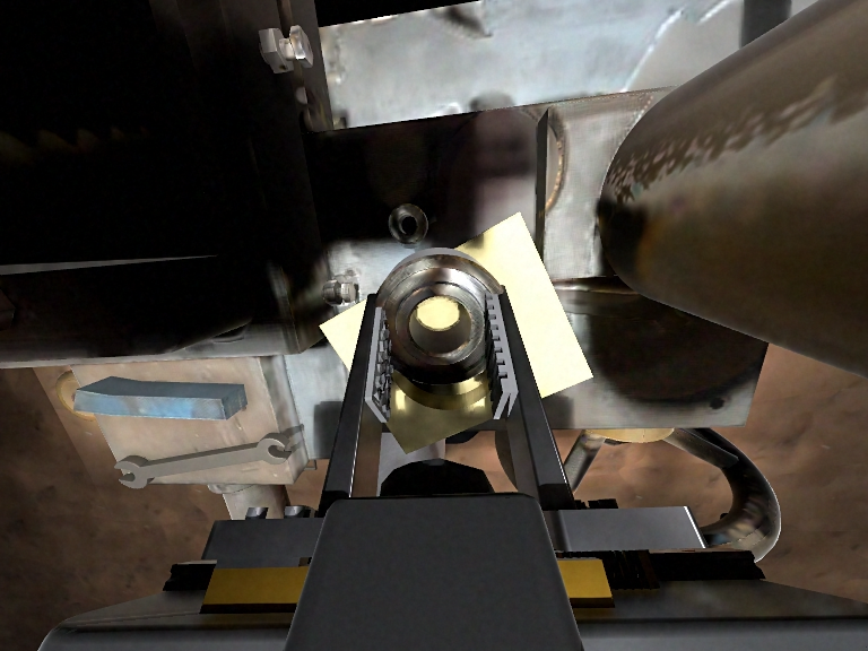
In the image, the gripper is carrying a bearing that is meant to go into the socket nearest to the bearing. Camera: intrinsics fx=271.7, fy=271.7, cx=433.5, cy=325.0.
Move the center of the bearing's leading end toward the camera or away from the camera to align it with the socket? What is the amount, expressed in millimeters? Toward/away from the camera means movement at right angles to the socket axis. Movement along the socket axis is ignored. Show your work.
Leading end at [438, 307], socket at [444, 359]
Gap along the axis ≈ 3.3 mm
Pushed straight in, it lands at [439, 306]
Its miss has a component of 51.9 px toward the camera
Scale that way ≈ 2.1 px/mm
Offset = 51.9 / 2.1 = 24.7 mm
So: Away, 24.7 mm
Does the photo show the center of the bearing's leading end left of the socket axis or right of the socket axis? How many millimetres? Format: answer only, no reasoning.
Left, 6.0 mm
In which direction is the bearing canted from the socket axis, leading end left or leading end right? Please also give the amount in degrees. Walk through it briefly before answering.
Leading end at [438, 307]
20 mm back along its center line: [440, 325]
If it were straight, that would be at [435, 319]
The difference has a component of 5.3 px right
At about 2.79 px/mm, that's 5.3 / 2.79 = 1.9 mm
Its rear end leans asin(1.9 / 20) = 5° that way, so its leading end points left
So: Left, 5 degrees
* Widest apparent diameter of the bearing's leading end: 117 px
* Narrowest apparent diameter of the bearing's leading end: 111 px
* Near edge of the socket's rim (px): [453, 302]
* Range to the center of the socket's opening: 12.7 cm
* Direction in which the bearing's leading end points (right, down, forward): [-0.01, -0.37, 0.93]
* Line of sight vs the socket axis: 24 degrees
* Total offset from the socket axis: 25.4 mm
